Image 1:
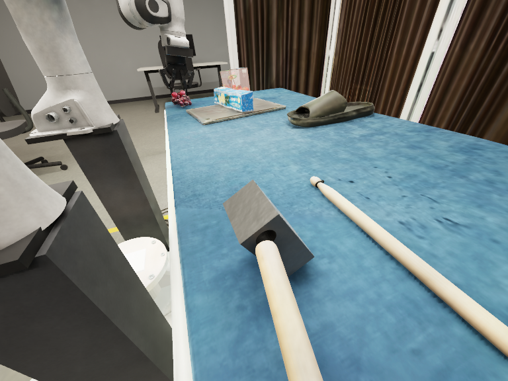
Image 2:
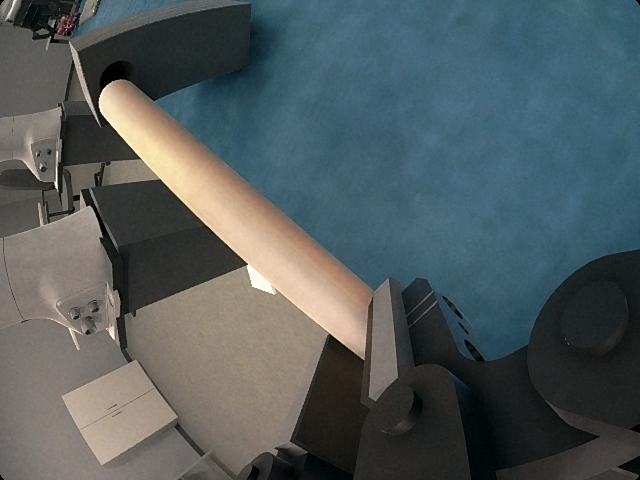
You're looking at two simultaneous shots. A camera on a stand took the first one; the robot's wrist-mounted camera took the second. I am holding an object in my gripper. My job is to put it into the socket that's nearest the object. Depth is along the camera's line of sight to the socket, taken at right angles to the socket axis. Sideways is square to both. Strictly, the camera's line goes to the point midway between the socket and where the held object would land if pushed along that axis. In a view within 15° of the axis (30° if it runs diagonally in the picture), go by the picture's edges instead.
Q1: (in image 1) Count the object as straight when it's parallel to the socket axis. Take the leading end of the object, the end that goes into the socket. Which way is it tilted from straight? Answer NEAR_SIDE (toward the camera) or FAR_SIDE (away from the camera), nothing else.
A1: NEAR_SIDE

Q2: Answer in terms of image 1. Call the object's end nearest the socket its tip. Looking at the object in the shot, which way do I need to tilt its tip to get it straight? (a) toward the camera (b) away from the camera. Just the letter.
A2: b

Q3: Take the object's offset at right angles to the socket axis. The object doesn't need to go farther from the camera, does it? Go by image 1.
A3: Yes, it does.

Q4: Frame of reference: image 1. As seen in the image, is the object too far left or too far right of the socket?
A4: Too far left

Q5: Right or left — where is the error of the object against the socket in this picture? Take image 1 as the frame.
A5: Left

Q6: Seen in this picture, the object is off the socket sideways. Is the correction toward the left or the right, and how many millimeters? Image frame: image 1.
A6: Toward the right, 3 mm

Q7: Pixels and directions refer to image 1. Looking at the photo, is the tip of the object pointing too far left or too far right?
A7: It's pointing too far right.

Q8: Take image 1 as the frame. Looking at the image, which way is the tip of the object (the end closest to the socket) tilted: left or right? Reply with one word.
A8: right

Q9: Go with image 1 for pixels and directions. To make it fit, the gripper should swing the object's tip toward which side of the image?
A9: Left
